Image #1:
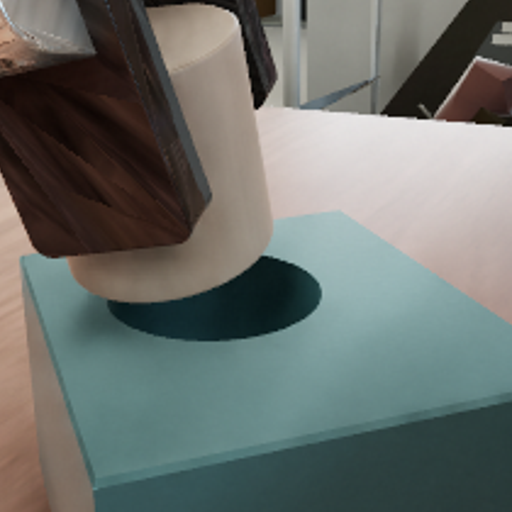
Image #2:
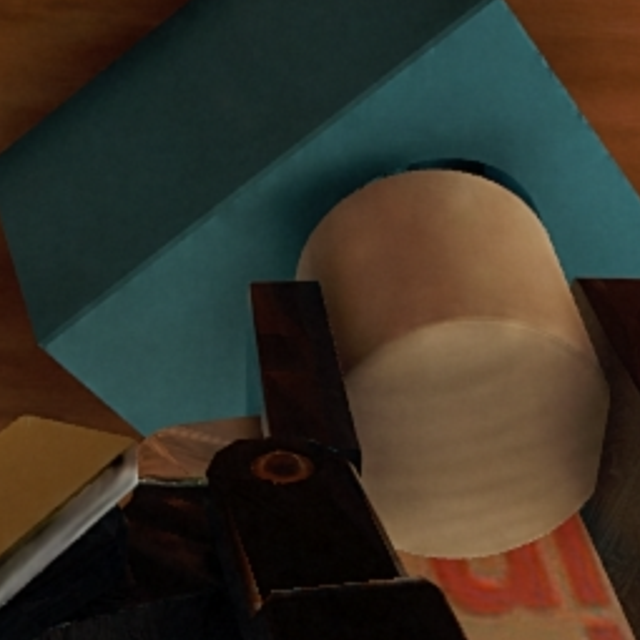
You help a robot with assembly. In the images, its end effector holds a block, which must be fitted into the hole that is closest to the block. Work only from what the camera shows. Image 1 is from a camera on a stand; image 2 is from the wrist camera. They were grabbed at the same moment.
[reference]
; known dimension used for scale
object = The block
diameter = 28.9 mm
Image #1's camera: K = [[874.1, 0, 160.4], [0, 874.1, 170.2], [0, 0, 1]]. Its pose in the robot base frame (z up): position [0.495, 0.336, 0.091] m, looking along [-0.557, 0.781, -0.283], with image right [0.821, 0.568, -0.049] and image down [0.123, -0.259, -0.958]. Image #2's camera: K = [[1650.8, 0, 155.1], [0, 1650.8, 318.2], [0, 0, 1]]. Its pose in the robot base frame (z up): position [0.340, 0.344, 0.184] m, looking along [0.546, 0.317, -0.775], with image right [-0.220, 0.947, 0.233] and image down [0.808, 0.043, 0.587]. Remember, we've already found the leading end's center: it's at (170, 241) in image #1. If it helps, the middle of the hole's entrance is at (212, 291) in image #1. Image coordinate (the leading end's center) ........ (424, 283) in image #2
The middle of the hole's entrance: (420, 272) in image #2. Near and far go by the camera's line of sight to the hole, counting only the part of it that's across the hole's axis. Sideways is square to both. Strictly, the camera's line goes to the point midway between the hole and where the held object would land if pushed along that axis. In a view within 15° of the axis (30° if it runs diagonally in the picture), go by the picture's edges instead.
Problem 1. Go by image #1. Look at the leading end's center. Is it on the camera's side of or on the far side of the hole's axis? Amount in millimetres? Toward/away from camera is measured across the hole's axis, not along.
Camera's side, 1.3 mm
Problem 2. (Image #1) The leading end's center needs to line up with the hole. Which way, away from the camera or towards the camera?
Away
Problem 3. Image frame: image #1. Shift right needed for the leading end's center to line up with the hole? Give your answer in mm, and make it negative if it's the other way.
5.6
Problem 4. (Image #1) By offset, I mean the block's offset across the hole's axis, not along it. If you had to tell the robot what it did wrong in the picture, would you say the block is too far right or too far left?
I'd say it's too far left.
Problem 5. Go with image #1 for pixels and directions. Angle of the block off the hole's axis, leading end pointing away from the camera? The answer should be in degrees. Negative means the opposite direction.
11
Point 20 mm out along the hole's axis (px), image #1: (208, 156)
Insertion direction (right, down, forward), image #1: [0.05, 0.96, 0.28]
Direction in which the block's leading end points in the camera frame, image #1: [0.21, 0.87, 0.45]
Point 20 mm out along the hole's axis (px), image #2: (487, 378)
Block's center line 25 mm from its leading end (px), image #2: (459, 417)
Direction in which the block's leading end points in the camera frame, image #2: [0.00, -0.54, 0.84]
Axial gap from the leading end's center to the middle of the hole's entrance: 8.3 mm
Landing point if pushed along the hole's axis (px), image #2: (397, 241)
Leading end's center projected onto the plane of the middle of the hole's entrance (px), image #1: (173, 296)
